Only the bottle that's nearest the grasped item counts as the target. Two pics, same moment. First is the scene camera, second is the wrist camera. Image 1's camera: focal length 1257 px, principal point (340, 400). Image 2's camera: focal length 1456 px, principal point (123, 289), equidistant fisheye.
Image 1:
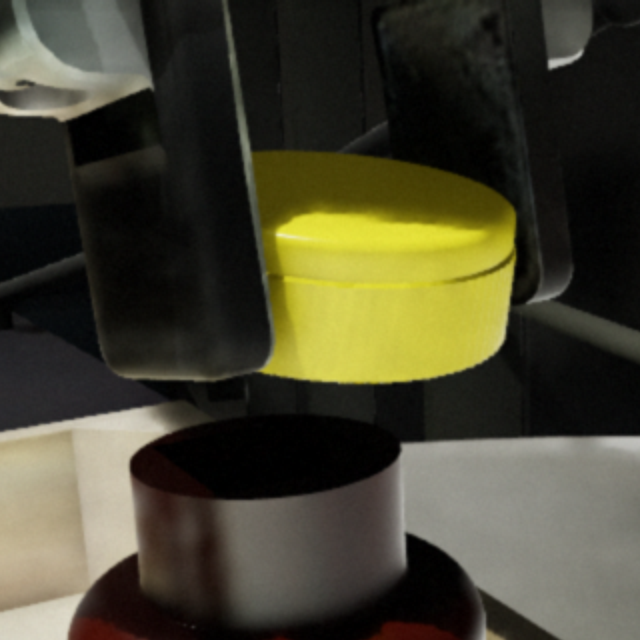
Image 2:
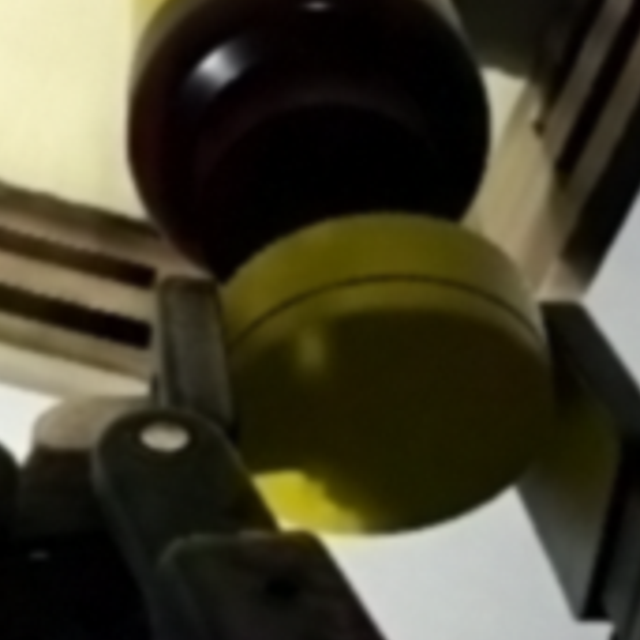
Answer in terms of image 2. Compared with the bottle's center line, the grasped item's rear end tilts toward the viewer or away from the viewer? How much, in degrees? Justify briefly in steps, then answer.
If it were straight, the grasped item would be seen about 35° from end-on
It's seen about 46° from end-on
Its rear end leans 46 - 35 = 11° away from the viewer, so its leading end points toward the viewer
Final answer: Away, 11°
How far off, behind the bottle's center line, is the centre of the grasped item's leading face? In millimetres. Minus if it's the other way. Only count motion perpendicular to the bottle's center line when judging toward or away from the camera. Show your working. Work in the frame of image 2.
Image 2: leading end at (372, 341), bottle at (324, 219)
Image 1: leading end at (327, 315), bottle at (265, 452)
Let g be the gap along the axis, d the offset away from image 2's camera, and s the offset to the right in image 2
s ≈ 2.9 mm
In image 2 it looks 15.1 mm out along the axis: 0.51 g + 0.86 d - 0.01 s = 15.1
In image 1 it looks 15.0 mm out along the axis: 0.95 g - 0.18 d + 0.25 s = 15.0
Solving: g = 16.5 mm, d = 7.8 mm
Final answer: 7.8
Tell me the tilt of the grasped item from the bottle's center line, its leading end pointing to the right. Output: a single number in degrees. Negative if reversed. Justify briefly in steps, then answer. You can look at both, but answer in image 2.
Leading end at (372, 341)
10 mm back along its center line: (380, 404)
If it were straight, that would be at (382, 392)
The difference has a component of 3.9 px to the left
At about 8.82 px/mm, that's 3.9 / 8.82 = 0.4 mm
Its rear end leans asin(0.4 / 10) = 2° that way, so its leading end points to the right
Final answer: 2
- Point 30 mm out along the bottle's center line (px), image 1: (248, 197)
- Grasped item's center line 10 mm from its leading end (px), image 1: (334, 229)
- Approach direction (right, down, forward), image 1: [0.05, 0.96, 0.27]
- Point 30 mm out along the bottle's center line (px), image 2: (349, 359)
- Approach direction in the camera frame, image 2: [0.03, -0.54, 0.84]
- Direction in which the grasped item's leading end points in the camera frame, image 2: [0.03, -0.69, 0.73]
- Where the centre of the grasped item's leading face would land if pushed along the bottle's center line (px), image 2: (357, 267)
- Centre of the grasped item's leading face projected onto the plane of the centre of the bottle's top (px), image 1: (334, 453)
